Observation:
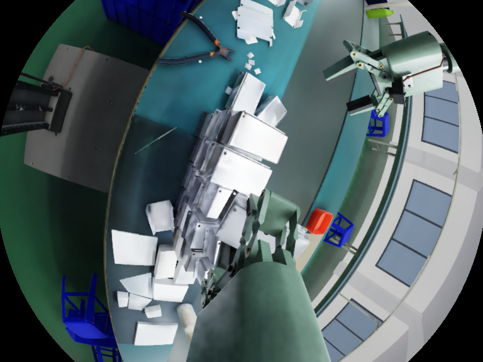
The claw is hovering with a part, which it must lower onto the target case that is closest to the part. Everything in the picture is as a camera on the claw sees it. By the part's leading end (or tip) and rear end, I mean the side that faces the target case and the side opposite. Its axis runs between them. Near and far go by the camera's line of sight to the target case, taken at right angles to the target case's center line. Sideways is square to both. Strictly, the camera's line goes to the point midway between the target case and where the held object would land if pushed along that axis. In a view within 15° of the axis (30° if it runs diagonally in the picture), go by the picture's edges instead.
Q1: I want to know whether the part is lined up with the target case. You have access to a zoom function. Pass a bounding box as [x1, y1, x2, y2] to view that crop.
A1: [200, 110, 400, 310]
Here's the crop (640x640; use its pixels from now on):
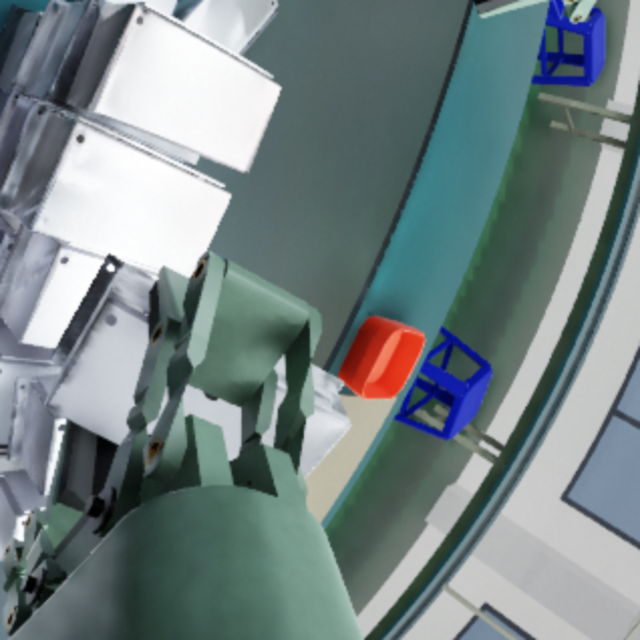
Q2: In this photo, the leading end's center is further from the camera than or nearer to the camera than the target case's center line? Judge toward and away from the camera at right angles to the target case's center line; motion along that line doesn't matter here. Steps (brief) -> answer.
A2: Leading end at (198, 374), target case at (124, 316)
Gap along the axis ≈ 68.4 mm
Pushed straight on, it lands at (116, 302)
Its miss has a component of 15.0 px nearer to the camera
Scale that way ≈ 1.53 px/mm
Offset = 15.0 / 1.53 = 9.8 mm
Final answer: nearer
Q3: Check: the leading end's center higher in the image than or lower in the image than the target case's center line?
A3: higher
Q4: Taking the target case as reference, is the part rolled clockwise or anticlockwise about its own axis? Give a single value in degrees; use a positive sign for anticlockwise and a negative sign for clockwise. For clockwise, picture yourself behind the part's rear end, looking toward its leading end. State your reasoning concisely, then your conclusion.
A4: Across its leading end, its midline runs from (76, 308) to (307, 429)
Matched to the target case, that would run from (74, 312) to (309, 426)
So it's rolled about 2° clockwise
Final answer: -2
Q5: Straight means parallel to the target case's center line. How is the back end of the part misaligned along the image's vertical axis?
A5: Tilted down
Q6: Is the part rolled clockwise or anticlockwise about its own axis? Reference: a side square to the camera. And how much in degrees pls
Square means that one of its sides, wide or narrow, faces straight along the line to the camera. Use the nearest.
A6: 31° clockwise
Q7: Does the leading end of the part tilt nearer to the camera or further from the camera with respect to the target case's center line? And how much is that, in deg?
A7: 31° further
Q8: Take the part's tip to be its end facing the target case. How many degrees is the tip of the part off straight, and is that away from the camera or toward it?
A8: 31°, away from the camera
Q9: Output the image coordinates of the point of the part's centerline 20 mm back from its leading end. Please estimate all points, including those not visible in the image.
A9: (197, 400)
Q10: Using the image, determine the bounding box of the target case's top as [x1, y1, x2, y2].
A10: [22, 249, 210, 364]
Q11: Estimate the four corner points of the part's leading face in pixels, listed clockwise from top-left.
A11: (108, 252), (345, 382), (271, 471), (48, 359)
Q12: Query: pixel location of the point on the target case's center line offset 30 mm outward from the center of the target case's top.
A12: (155, 345)
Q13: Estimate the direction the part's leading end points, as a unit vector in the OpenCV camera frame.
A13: [0.12, -0.25, 0.96]
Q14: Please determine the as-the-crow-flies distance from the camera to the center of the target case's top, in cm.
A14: 27.4 cm
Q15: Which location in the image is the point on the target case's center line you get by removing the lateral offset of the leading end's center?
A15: (205, 388)
